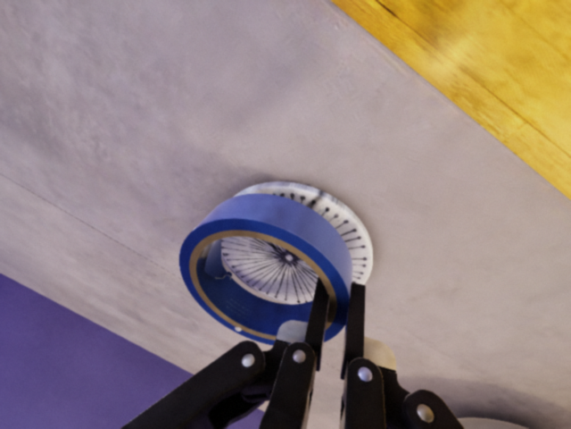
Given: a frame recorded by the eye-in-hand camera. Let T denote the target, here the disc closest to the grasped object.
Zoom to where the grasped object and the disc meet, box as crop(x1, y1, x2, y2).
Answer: crop(80, 79, 430, 429)
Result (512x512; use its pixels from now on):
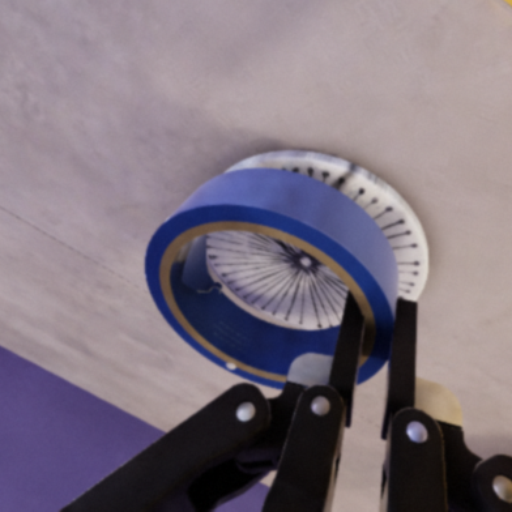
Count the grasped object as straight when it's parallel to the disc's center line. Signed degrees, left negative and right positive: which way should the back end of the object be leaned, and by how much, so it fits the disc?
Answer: +2°
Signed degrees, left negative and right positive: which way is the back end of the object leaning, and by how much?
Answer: -2°
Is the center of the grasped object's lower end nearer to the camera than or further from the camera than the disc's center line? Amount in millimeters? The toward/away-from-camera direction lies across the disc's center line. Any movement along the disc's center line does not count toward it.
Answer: 2 mm nearer
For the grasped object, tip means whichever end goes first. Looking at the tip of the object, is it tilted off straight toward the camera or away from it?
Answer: Away
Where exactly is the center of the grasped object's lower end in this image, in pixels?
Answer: (281, 269)
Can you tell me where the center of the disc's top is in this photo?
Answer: (304, 261)
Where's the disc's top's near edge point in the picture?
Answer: (341, 167)
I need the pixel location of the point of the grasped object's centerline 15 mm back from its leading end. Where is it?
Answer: (269, 295)
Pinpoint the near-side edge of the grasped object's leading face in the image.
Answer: (313, 177)
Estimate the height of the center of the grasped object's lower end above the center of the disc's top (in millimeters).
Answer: 11
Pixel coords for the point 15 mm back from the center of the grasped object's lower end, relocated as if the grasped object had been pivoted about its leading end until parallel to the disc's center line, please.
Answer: (270, 297)
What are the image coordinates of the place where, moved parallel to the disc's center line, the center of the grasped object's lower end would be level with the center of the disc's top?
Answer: (288, 251)
